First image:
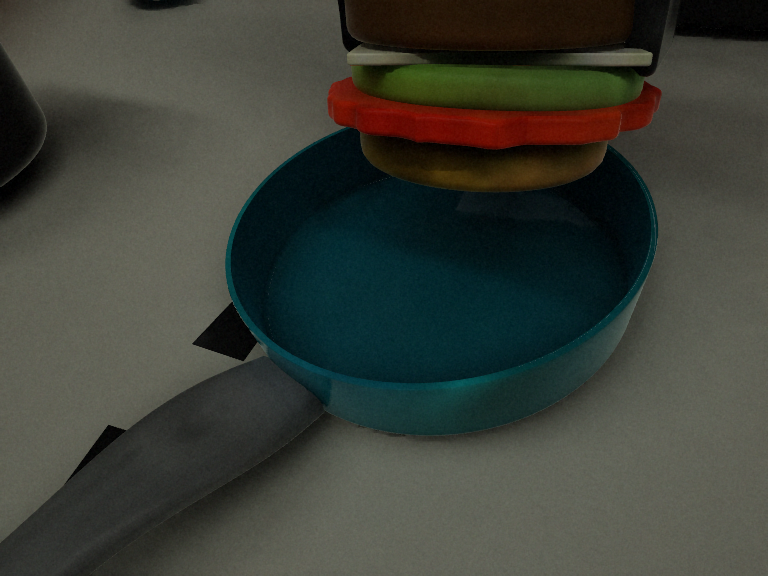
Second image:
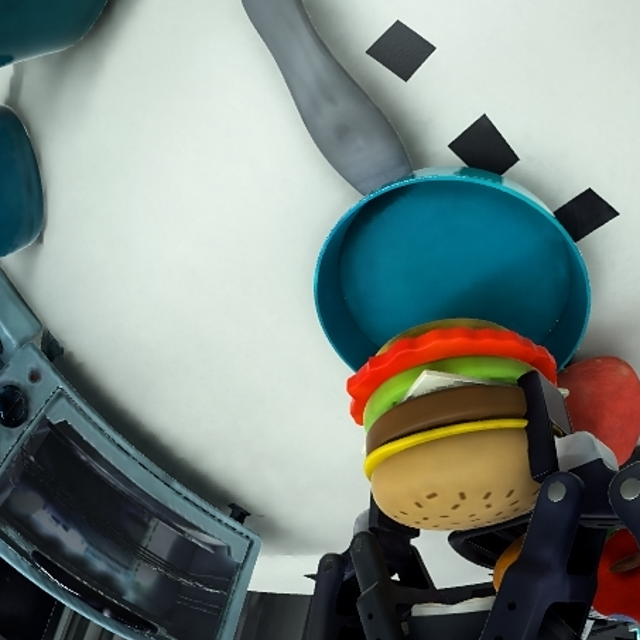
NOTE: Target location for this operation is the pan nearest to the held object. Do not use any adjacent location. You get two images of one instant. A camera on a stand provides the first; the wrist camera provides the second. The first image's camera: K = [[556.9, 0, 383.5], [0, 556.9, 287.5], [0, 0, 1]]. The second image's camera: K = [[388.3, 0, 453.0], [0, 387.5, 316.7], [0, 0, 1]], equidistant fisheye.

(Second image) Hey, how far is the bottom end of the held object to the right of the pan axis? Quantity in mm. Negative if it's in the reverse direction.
2

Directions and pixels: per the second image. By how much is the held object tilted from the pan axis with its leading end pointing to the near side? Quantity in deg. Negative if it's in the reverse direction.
12

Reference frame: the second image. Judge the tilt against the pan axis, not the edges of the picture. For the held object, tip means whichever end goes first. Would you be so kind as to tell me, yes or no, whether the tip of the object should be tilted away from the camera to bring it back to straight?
Yes

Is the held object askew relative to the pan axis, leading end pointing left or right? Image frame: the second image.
Left

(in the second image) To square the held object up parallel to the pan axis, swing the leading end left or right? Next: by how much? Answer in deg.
14 deg right

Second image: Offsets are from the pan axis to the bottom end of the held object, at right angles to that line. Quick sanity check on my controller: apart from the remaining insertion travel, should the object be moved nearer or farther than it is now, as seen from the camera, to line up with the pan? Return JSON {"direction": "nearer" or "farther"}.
{"direction": "nearer"}

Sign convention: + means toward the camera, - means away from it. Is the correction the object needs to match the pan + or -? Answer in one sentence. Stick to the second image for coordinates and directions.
The correction is +.
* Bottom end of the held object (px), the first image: (478, 157)
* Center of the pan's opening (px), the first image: (428, 212)
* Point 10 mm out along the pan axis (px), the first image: (425, 182)
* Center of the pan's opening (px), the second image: (448, 315)
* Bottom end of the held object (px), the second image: (448, 363)
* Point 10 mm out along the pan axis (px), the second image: (446, 331)
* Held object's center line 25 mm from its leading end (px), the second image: (457, 418)
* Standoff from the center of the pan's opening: 11 mm
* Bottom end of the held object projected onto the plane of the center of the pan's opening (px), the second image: (450, 346)
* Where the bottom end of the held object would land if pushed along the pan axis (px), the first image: (479, 191)

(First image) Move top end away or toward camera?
toward

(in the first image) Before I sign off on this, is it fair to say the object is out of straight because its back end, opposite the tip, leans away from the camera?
Yes
